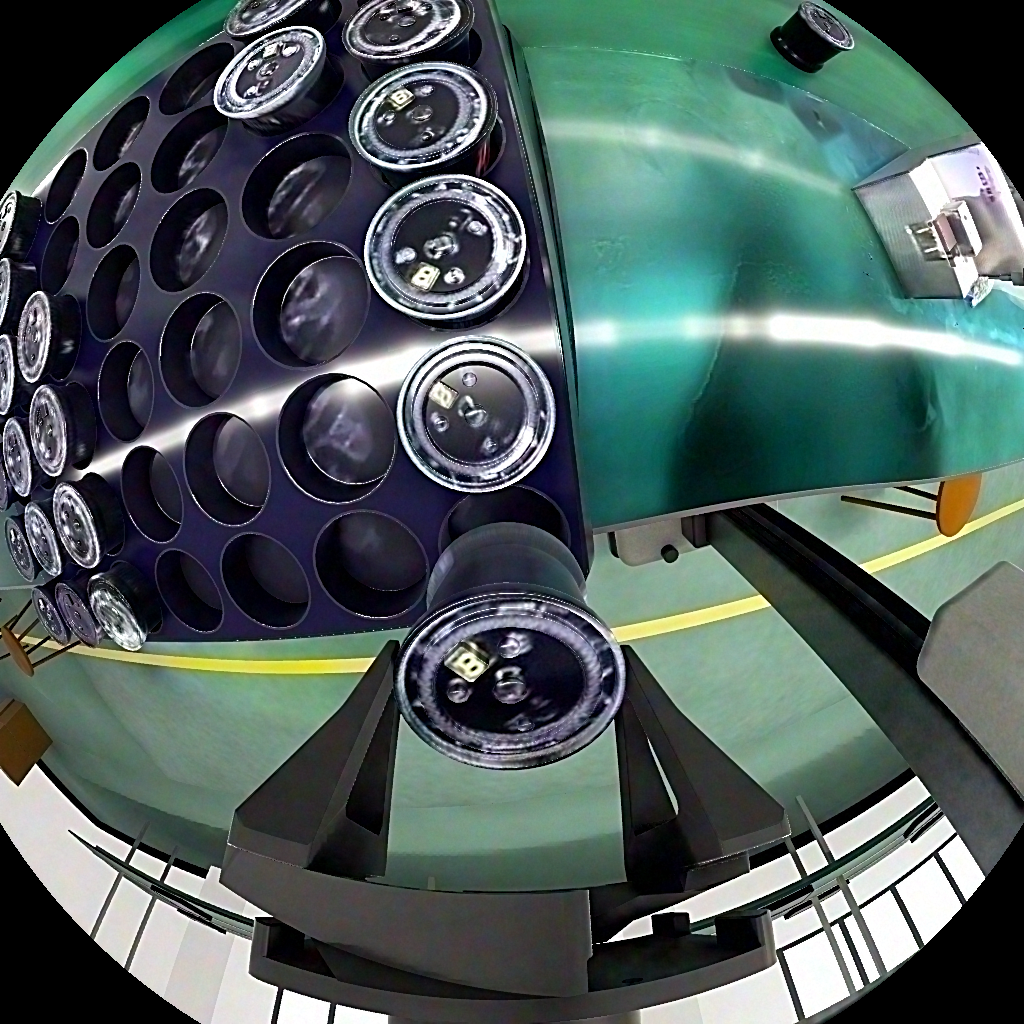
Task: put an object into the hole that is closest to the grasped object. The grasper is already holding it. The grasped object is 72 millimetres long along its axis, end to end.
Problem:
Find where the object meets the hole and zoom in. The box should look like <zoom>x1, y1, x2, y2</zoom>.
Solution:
<zoom>320, 420, 690, 790</zoom>
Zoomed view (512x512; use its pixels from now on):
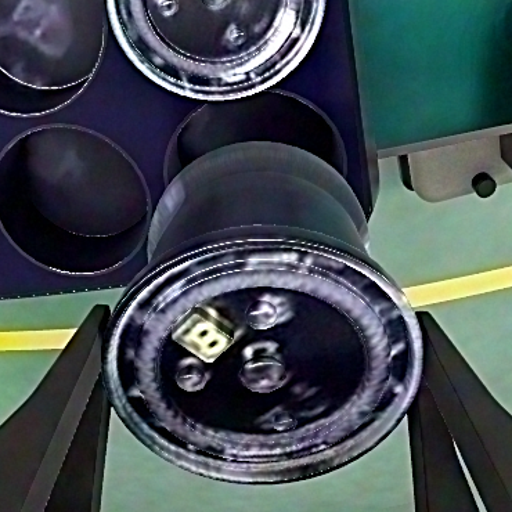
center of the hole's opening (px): (255, 174)
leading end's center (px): (258, 242)
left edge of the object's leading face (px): (153, 244)
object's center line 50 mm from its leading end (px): (261, 327)
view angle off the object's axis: 26°
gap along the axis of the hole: 55 mm
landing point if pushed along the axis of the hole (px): (256, 173)
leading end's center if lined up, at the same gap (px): (257, 243)
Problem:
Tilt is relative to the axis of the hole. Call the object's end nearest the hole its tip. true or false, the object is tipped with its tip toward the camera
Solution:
false
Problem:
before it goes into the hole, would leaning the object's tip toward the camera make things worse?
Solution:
no
